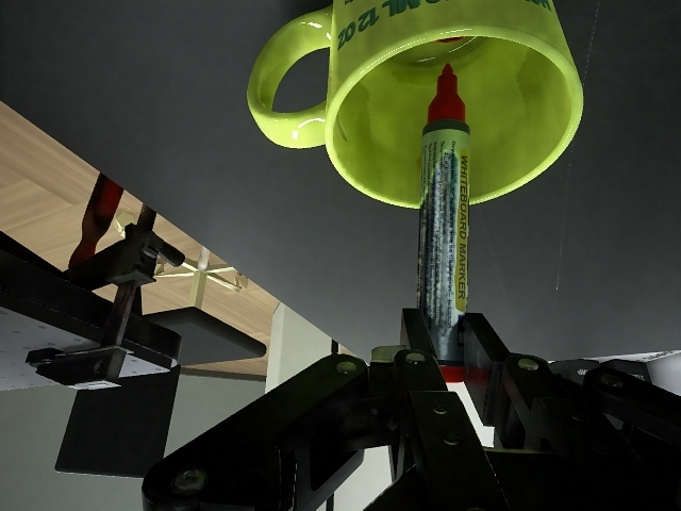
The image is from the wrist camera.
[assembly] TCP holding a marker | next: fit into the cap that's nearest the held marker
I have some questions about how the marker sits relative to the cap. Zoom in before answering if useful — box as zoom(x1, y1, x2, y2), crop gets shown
zoom(380, 0, 560, 180)
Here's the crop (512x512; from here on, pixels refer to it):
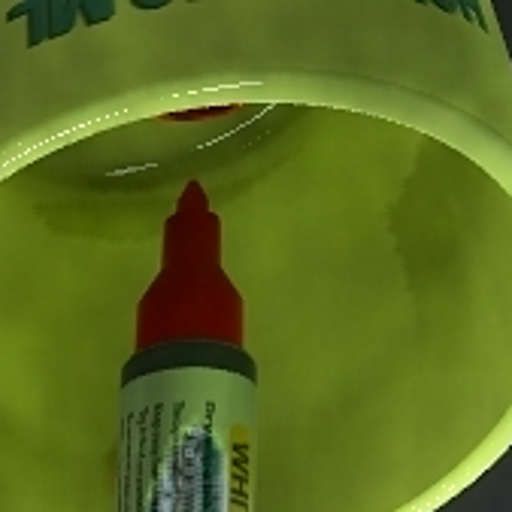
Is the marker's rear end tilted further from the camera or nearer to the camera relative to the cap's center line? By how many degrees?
10.6° nearer
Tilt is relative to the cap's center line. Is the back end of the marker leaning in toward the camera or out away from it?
toward
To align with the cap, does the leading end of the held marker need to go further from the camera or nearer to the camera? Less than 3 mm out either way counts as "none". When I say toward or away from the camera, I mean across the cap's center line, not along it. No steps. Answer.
further
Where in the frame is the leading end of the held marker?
(193,181)
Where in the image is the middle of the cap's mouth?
(194,94)
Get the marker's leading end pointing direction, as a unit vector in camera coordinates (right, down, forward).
[0.06, -0.99, 0.14]
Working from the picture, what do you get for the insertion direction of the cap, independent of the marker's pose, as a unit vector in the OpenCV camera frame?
[0.01, -1.00, -0.04]
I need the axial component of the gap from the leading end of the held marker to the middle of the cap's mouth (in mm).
14
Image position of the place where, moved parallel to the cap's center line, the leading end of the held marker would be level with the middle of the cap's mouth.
(195,79)
